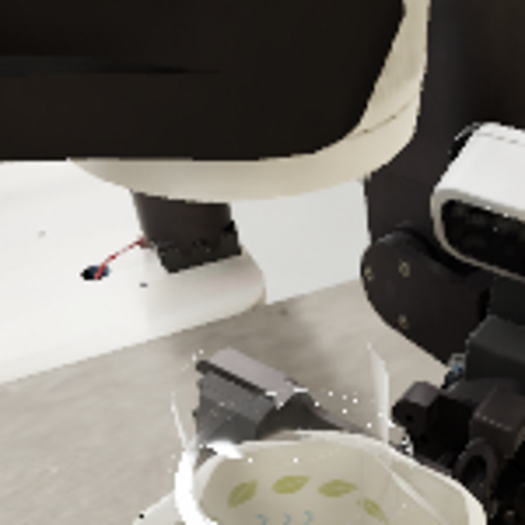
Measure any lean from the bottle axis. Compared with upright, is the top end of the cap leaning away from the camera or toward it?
toward
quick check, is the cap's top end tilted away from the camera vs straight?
no
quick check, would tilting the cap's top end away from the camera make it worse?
no
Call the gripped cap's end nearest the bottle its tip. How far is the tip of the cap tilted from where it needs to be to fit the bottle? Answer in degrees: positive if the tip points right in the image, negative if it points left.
-3°
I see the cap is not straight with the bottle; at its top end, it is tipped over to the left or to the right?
It is tipped to the right.
